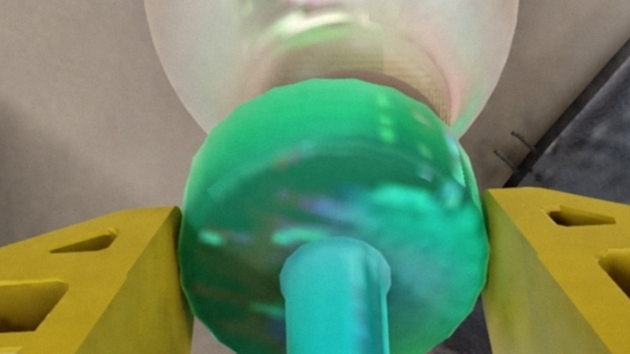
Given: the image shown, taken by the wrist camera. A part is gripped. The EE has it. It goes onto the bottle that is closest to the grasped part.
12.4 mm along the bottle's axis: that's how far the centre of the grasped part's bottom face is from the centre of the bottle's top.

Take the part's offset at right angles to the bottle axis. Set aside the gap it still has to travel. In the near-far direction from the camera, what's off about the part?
It's too near the camera.
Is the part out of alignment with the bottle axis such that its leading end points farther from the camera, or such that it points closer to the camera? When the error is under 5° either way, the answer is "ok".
ok
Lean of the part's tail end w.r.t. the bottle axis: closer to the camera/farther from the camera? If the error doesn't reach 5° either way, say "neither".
neither
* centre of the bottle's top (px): (350, 153)
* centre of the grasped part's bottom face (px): (329, 200)
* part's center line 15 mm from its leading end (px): (336, 294)
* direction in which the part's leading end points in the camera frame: [-0.03, -0.46, 0.89]
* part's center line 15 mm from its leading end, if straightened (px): (337, 295)
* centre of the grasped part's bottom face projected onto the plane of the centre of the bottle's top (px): (325, 137)
